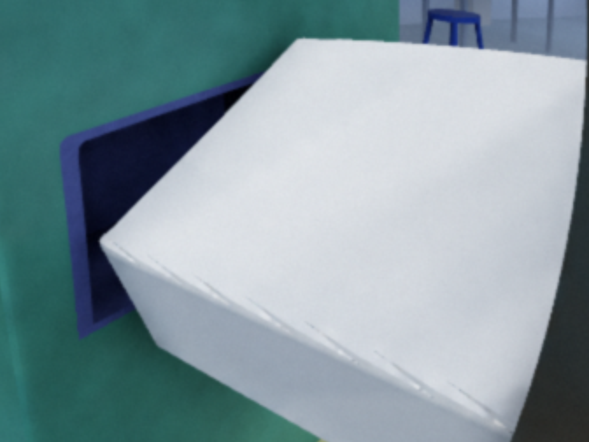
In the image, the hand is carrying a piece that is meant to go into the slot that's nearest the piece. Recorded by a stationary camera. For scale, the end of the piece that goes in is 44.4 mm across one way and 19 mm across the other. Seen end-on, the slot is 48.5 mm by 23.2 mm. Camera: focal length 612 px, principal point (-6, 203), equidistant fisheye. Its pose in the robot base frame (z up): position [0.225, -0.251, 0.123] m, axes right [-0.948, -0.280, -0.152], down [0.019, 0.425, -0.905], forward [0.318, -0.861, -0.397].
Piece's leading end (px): (233, 179)
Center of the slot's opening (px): (223, 177)
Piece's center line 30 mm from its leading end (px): (442, 231)
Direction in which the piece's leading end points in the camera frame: [-0.48, -0.20, 0.86]
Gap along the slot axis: 2.2 mm
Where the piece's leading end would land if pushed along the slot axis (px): (220, 175)
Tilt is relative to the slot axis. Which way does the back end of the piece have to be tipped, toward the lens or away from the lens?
Away from the lens
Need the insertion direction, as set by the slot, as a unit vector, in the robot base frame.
[0.74, -0.67, 0.00]
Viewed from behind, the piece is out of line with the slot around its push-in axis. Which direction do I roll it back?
Clockwise
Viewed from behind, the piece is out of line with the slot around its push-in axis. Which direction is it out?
Counterclockwise
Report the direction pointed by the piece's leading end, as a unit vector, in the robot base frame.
[0.72, -0.69, -0.08]
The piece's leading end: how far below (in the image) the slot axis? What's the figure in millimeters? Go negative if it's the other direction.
-0.1
